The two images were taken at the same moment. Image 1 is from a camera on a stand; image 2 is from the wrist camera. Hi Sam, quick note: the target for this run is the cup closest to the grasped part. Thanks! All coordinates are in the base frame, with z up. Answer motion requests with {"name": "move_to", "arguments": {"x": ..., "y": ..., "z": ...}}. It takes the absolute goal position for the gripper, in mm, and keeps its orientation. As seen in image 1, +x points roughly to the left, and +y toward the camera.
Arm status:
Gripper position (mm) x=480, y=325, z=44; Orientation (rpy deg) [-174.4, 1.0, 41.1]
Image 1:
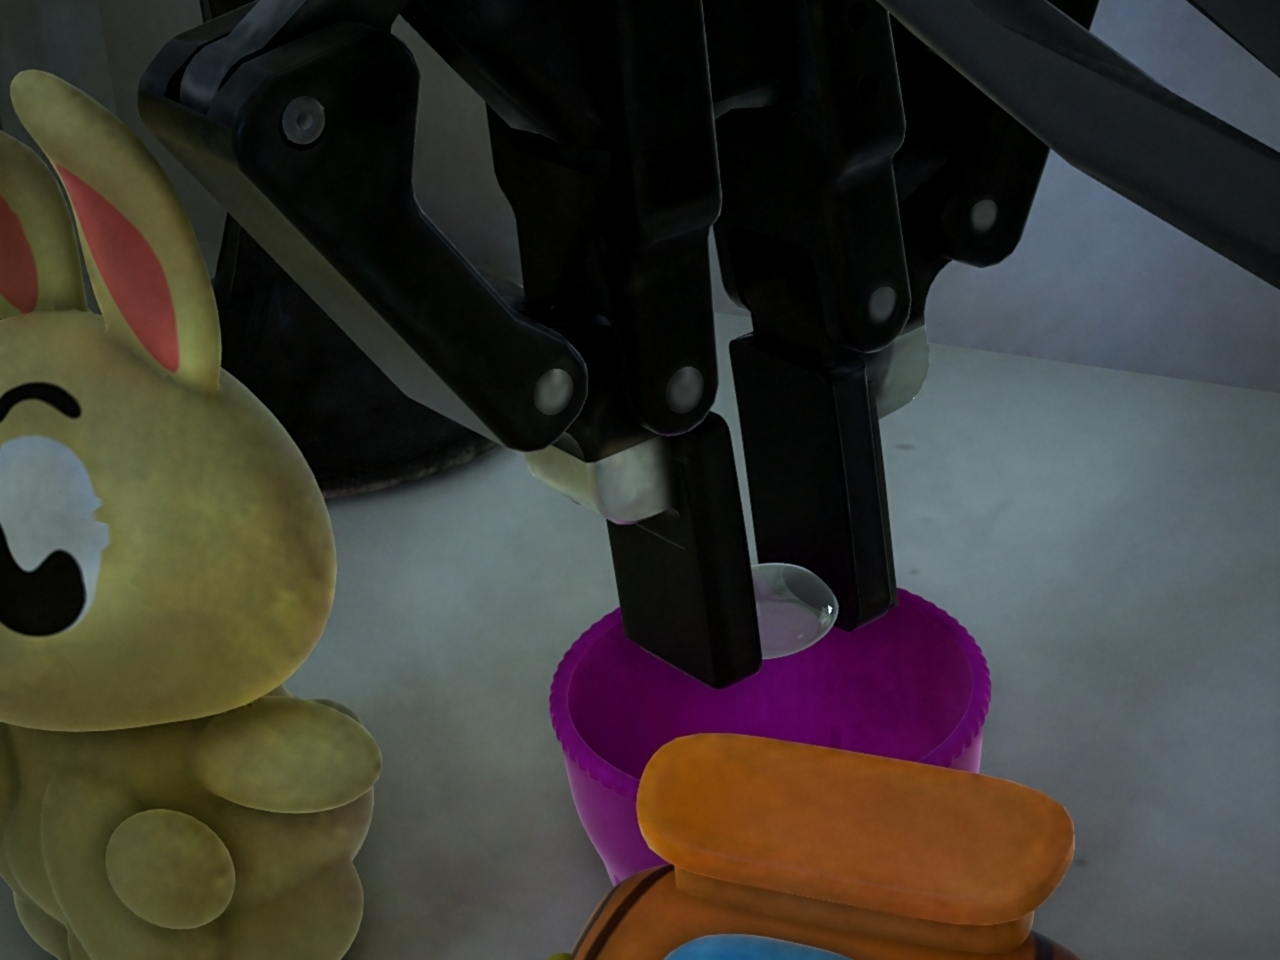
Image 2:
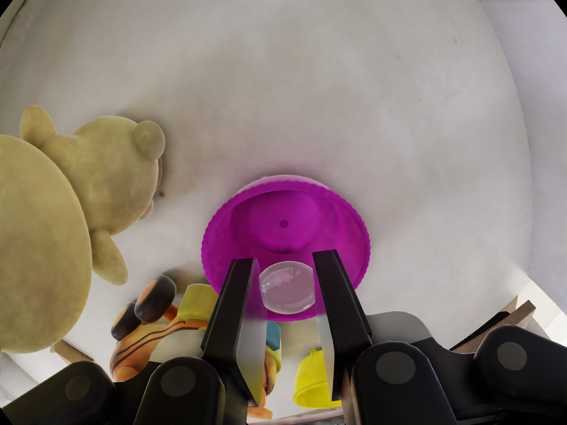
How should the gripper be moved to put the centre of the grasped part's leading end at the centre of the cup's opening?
{"name": "move_to", "arguments": {"x": 480, "y": 325, "z": 36}}
